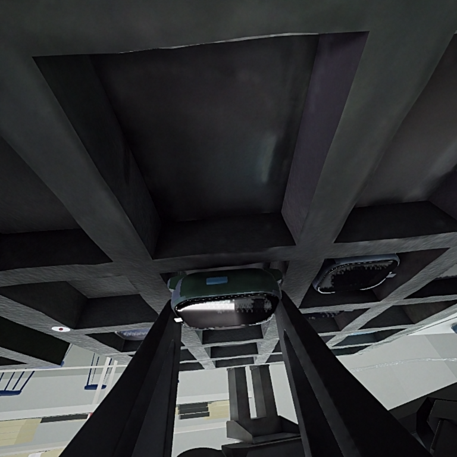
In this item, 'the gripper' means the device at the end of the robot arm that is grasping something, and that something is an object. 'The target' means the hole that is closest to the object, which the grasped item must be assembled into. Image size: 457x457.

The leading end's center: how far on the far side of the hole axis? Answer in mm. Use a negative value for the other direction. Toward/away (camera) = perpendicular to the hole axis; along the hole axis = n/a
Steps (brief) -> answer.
Leading end at (225, 284), hole at (228, 295)
Gap along the axis ≈ 1.8 mm
Pushed straight in, it lands at (225, 281)
Its miss has a component of 14.4 px closer to the camera
Scale that way ≈ 0.9 px/mm
Offset = 14.4 / 0.9 = 16.0 mm
Answer: -16.0

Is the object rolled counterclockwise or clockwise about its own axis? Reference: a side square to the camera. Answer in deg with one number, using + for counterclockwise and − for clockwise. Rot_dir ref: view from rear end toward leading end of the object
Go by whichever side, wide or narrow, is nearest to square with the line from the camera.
-1

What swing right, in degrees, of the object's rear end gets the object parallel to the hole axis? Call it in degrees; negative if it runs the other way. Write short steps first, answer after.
Leading end at (225, 284)
10 mm back along its center line: (227, 305)
If it were straight, that would be at (227, 305)
The difference has a component of 0.2 px right
At about 2.24 px/mm, that's 0.2 / 2.24 = 0.1 mm
Its rear end leans asin(0.1 / 10) = 1° that way, so its leading end points left
Answer: -1

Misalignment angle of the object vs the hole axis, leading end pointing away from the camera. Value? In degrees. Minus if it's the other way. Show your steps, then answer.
Leading end at (225, 284)
10 mm back along its center line: (227, 305)
If it were straight, that would be at (227, 305)
The difference has a component of 0.1 px farther from the camera
At about 0.91 px/mm, that's 0.1 / 0.91 = 0.1 mm
Its rear end leans asin(0.1 / 10) = 1° that way, so its leading end points closer to the camera
Answer: -1
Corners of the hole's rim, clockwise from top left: (157, 271), (290, 259), (274, 310), (186, 319)
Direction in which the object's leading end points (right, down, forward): [-0.08, -0.72, 0.69]
